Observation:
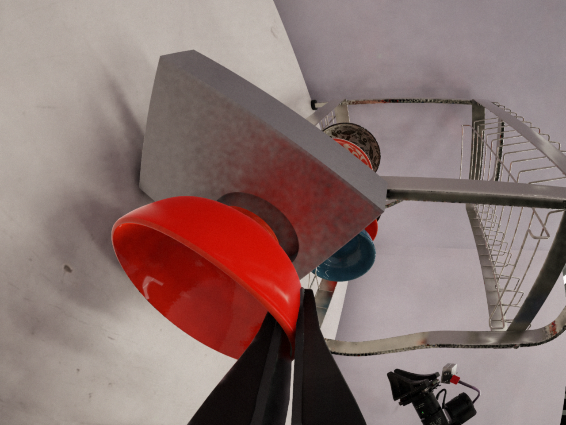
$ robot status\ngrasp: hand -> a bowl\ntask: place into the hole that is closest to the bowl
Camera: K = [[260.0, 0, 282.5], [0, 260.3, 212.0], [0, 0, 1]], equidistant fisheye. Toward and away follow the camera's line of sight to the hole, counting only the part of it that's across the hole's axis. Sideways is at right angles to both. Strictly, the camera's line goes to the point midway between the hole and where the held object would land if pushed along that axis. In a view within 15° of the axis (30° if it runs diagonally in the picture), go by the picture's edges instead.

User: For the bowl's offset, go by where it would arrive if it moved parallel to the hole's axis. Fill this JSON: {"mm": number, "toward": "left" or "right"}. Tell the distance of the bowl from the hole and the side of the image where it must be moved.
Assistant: {"mm": 2.9, "toward": "right"}
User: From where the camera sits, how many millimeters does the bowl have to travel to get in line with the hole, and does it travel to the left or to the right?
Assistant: 2.9 mm, to the right
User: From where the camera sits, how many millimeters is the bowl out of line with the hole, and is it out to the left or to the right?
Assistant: 2.9 mm, to the left
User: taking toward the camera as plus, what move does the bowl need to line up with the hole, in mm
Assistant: +2.7 mm
